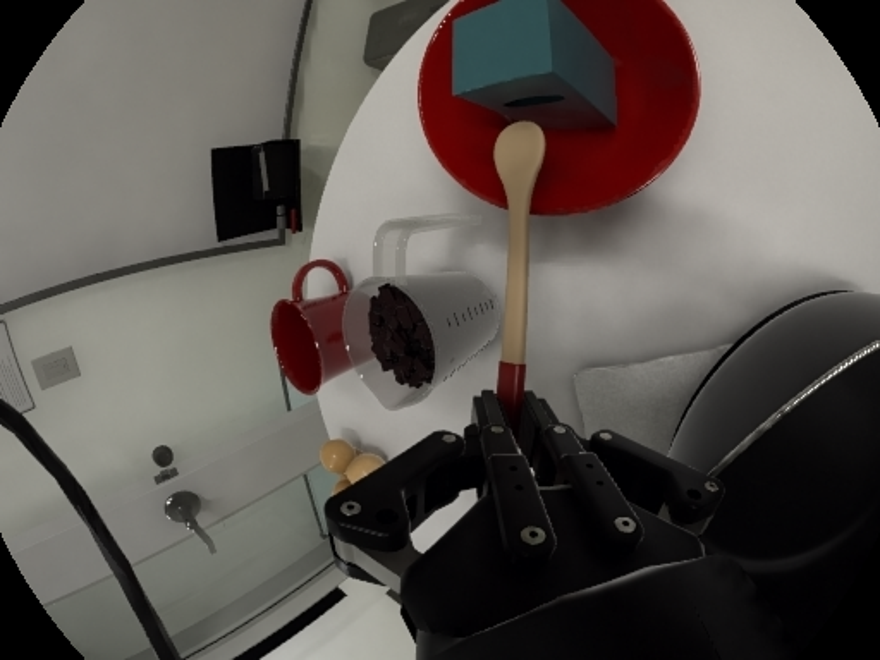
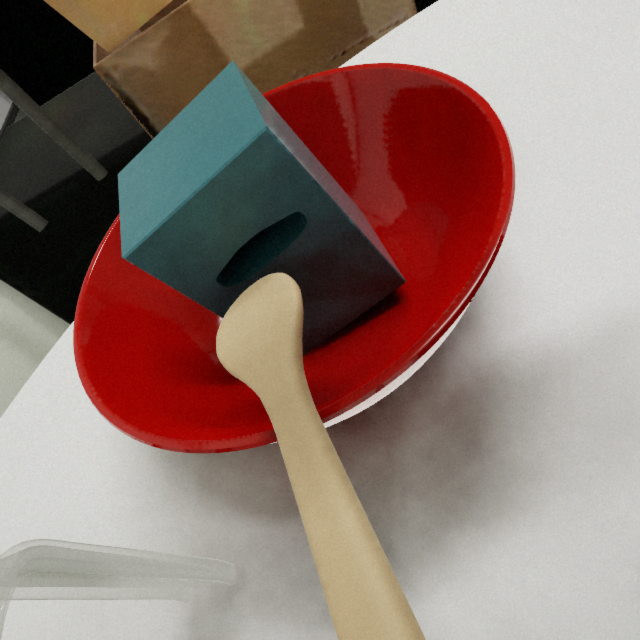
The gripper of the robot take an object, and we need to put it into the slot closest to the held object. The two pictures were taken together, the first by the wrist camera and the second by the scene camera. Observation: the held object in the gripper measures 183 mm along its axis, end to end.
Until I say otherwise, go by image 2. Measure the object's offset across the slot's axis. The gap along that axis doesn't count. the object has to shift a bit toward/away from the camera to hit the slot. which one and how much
toward, 4.9 mm
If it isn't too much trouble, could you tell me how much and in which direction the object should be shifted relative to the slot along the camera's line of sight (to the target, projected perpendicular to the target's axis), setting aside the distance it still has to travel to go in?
4.9 mm toward the camera
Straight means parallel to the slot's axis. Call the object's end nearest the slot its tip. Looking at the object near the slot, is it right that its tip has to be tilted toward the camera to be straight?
Yes
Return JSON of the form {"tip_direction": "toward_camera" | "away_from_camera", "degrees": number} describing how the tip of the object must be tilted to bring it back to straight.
{"tip_direction": "toward_camera", "degrees": 12}
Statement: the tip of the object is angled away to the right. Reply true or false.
false
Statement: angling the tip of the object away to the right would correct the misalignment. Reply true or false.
true
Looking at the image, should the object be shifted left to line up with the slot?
No
